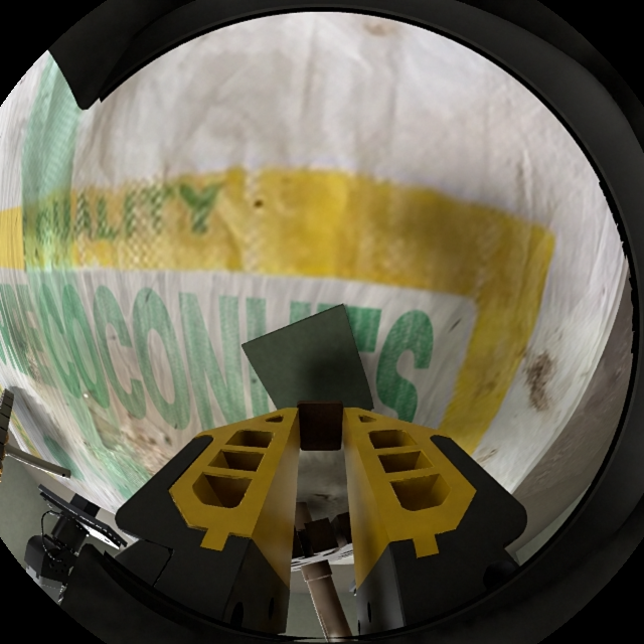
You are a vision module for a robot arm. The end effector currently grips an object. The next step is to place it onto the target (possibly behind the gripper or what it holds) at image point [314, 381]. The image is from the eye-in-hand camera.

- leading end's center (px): x=320, y=425
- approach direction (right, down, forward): [0.00, -0.38, 0.93]
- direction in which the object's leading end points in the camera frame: [0.00, -0.33, 0.94]
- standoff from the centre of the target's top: 26.0 mm
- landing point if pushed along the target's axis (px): x=320, y=385

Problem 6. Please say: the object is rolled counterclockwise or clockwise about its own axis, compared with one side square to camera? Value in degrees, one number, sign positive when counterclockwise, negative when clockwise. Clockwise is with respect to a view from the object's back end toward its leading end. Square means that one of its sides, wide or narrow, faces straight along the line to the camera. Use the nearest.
1

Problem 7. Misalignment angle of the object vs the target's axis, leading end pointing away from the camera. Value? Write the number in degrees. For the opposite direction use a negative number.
3

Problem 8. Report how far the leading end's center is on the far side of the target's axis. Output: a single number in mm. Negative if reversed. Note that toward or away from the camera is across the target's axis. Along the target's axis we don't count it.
1.9

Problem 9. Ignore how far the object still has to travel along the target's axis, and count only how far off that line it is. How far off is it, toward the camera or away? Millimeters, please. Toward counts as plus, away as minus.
-1.9 mm
